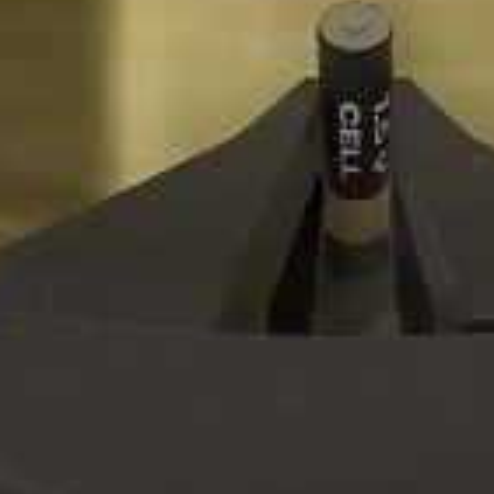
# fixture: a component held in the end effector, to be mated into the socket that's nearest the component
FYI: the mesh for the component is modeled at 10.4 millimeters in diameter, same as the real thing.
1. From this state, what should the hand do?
Tilt the component's back end 4 degrees to the far side, pivoting on its leading end. Shift the component 4 mm to the near side. Then guide it straight in.
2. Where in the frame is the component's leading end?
[356, 220]
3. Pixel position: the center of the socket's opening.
[354, 249]
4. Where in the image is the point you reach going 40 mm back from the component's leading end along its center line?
[355, 43]
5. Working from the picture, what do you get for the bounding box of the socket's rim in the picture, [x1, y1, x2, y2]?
[317, 222, 392, 278]
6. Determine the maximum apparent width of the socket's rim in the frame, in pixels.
75 px
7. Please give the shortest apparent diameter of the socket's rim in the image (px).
56 px
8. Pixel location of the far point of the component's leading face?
[356, 195]
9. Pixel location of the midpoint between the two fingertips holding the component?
[357, 114]
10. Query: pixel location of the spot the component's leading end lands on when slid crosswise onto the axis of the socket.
[354, 237]
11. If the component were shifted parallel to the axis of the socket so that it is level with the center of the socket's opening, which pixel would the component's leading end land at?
[356, 232]
